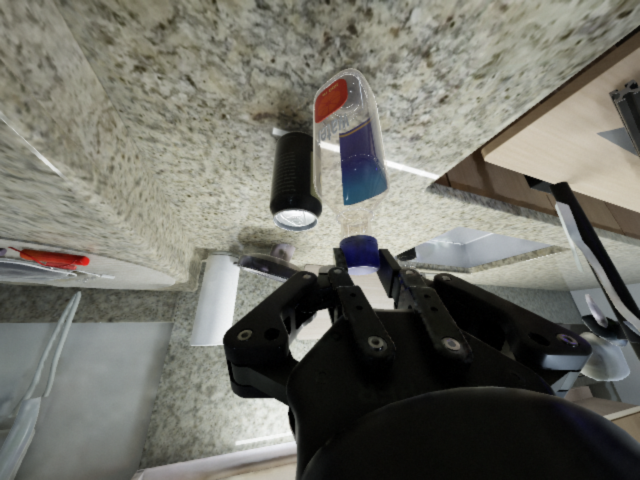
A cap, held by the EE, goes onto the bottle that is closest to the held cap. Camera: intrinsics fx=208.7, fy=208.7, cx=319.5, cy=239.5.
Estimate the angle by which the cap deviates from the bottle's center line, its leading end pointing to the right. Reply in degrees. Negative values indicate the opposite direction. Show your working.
Leading end at (358, 243)
20 mm back along its center line: (360, 266)
If it were straight, that would be at (360, 266)
The difference has a component of 0.0 px to the right
At about 1.31 px/mm, that's 0.0 / 1.31 = 0.0 mm
Its rear end leans asin(0.0 / 20) = 0° that way
So: 0
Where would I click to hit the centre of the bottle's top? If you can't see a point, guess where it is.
(356, 238)
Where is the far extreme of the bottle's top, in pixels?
(357, 244)
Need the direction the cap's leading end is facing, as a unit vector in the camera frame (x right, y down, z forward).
[-0.01, -0.91, 0.42]
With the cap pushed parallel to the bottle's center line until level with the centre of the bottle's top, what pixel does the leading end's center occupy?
(357, 238)
